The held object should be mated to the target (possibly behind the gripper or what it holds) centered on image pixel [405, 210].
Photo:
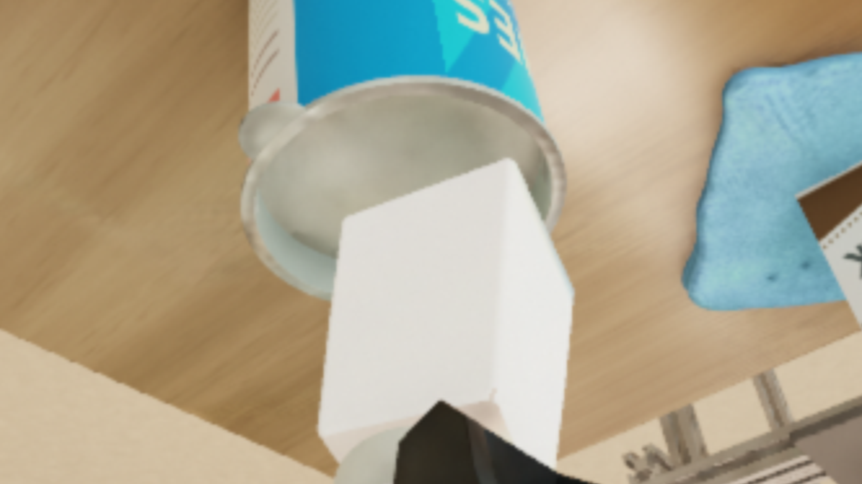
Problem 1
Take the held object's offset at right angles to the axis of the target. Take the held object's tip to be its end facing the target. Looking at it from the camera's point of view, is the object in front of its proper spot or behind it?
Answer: front

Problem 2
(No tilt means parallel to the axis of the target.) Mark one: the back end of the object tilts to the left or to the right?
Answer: left

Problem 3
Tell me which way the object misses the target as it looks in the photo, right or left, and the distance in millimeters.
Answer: Right, 9 millimeters

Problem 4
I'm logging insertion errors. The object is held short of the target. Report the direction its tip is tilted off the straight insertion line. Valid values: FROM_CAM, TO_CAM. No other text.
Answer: FROM_CAM

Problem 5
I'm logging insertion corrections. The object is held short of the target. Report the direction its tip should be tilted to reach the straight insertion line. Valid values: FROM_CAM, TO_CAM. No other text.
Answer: TO_CAM
